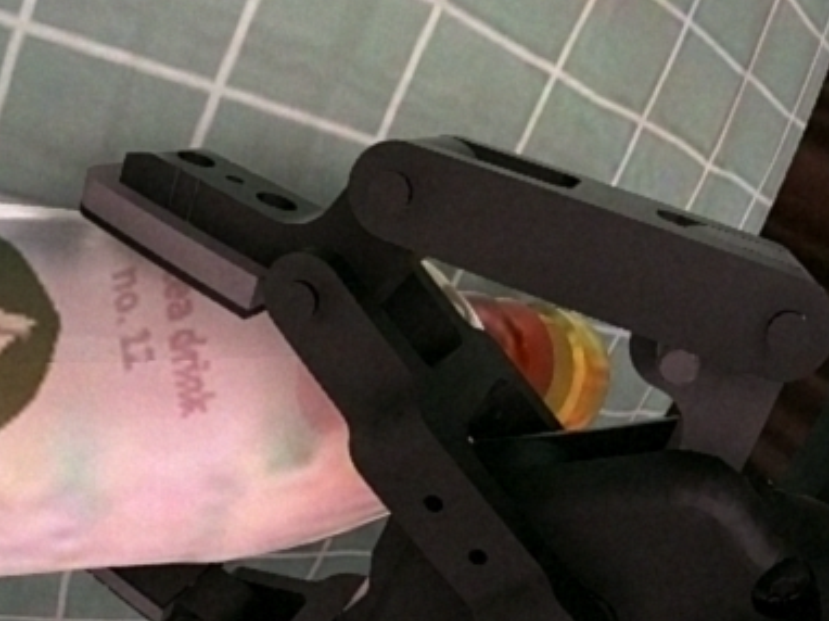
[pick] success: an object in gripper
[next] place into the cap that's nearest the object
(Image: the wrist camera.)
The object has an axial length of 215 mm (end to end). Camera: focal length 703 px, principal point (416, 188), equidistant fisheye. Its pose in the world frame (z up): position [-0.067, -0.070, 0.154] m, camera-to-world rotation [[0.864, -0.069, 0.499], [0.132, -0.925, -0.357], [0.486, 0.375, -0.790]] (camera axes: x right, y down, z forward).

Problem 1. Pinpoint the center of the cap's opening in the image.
(524, 373)

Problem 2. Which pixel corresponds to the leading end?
(503, 359)

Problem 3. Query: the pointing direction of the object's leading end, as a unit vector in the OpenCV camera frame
[0.71, 0.10, 0.69]

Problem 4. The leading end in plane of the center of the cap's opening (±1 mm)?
no

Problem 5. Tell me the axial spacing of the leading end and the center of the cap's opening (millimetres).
13.4 mm

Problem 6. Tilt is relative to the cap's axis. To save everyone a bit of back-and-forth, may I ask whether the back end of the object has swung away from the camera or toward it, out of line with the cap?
Toward

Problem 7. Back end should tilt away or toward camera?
away

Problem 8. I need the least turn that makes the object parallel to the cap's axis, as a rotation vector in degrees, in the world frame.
[-4, -8, -9]

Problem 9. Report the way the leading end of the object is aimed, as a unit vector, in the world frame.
[0.96, -0.24, -0.16]

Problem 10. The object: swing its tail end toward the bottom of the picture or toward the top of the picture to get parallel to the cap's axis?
up

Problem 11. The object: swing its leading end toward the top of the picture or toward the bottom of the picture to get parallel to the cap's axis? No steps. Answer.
down

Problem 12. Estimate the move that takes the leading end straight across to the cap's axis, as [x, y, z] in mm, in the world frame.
[-1.4, -3.3, -1.5]

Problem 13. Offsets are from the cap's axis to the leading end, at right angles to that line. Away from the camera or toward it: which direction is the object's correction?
Away from the camera.

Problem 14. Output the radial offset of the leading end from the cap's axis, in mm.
3.9 mm
